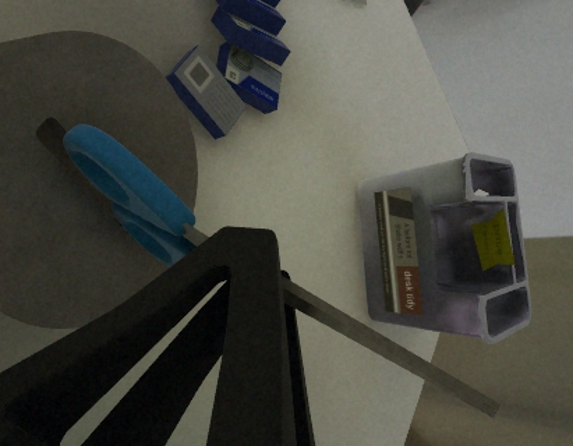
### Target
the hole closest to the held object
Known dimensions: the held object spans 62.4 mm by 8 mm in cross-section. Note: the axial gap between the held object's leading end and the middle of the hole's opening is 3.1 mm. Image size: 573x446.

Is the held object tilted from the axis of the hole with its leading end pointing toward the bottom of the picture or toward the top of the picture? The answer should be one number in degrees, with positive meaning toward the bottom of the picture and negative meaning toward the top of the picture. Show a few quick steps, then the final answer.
Leading end at (105, 188)
50 mm back along its center line: (188, 235)
If it were straight, that would be at (205, 207)
The difference has a component of 29.9 px toward the bottom of the picture
At about 3.38 px/mm, that's 29.9 / 3.38 = 8.8 mm
Its tail end leans asin(8.8 / 50) = 10° that way, so its leading end points toward the top of the picture
=> -10
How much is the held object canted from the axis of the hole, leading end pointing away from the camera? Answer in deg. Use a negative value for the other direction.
5
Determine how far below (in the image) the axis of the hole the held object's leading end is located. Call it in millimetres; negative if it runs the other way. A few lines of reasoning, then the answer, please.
Leading end at (105, 188), hole at (100, 188)
Gap along the axis ≈ 3.1 mm
Pushed straight in, it lands at (100, 187)
Its miss has a component of 0.7 px toward the top of the picture
Scale that way ≈ 2.66 px/mm
Offset = 0.7 / 2.66 = 0.3 mm
=> -0.3
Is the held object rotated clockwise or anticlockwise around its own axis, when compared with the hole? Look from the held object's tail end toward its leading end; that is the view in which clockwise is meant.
Clockwise
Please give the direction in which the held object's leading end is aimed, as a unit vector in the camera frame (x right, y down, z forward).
[-0.67, -0.33, 0.67]
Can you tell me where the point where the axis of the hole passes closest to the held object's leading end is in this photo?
(105, 189)
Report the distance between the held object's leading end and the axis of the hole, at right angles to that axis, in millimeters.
0.5 mm
